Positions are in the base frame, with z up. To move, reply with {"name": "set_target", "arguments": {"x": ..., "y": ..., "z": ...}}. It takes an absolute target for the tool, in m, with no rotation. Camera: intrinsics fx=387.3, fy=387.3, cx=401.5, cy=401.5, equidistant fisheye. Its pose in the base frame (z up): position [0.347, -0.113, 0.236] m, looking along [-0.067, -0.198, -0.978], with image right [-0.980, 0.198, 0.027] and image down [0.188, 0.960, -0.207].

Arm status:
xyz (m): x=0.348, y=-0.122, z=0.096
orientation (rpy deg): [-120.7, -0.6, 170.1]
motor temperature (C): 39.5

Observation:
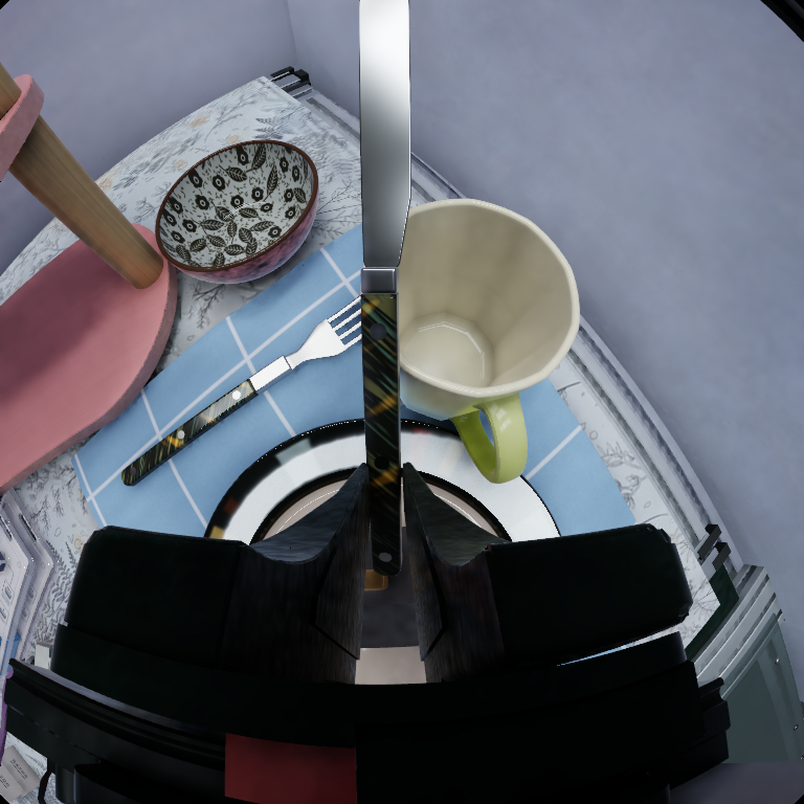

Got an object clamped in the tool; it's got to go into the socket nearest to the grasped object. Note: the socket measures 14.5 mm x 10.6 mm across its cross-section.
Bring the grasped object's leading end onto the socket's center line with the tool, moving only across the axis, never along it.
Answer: {"name": "set_target", "arguments": {"x": 0.357, "y": -0.122, "z": 0.098}}

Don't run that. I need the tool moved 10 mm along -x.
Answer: {"name": "set_target", "arguments": {"x": 0.338, "y": -0.122, "z": 0.096}}
